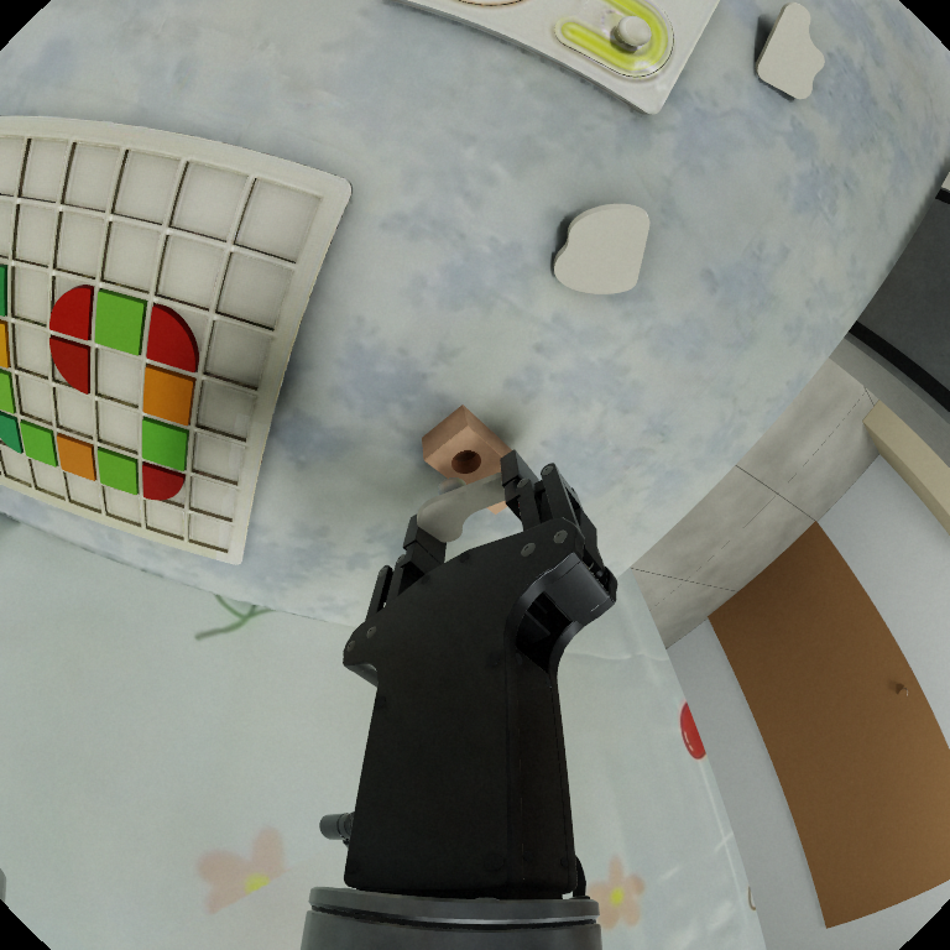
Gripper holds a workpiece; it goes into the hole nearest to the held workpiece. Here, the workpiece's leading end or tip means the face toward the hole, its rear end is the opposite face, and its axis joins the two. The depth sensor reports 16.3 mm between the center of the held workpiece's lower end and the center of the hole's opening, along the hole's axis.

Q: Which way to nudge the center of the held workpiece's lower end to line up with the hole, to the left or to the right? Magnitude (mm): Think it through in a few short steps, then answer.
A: Leading end at (451, 484), hole at (466, 462)
Gap along the axis ≈ 16.3 mm
Pushed straight in, it lands at (447, 460)
Its miss has a component of 18.1 px to the left
Scale that way ≈ 2.18 px/mm
Offset = 18.1 / 2.18 = 8.3 mm
Answer: 8.3 mm right
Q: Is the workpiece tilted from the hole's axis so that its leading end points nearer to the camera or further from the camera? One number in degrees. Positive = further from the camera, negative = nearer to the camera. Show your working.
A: If it were straight, the workpiece would be seen about 43° from end-on
It's seen about 44° from end-on
Its rear end leans 44 - 43 = 1° further from the camera, so its leading end points nearer to the camera
Answer: -1
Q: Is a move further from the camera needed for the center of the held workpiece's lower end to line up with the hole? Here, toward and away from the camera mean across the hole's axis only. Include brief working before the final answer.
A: Leading end at (451, 484), hole at (466, 462)
Gap along the axis ≈ 16.3 mm
Pushed straight in, it lands at (447, 460)
Its miss has a component of 5.5 px nearer to the camera
Scale that way ≈ 1.67 px/mm
Offset = 5.5 / 1.67 = 3.3 mm
Answer: yes
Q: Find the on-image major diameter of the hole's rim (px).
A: 30
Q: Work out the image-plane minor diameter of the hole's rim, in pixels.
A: 23
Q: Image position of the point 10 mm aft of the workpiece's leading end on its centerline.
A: (454, 500)
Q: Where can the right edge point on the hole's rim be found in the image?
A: (481, 459)
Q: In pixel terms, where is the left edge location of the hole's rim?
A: (451, 465)
